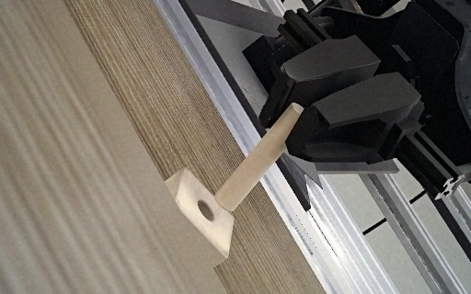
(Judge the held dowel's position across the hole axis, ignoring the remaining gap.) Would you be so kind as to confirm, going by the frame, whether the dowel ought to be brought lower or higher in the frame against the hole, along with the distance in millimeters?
Higher, 1.7 mm
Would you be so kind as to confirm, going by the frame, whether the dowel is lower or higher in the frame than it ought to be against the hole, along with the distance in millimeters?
Lower, 1.7 mm
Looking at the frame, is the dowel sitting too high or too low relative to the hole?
Too low
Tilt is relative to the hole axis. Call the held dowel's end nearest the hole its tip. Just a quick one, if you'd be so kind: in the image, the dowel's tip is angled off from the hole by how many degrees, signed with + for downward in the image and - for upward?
+13°
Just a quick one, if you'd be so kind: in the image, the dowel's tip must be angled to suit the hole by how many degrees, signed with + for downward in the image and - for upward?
-13°
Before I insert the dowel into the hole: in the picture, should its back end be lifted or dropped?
Dropped
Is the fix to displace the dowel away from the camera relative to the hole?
Yes
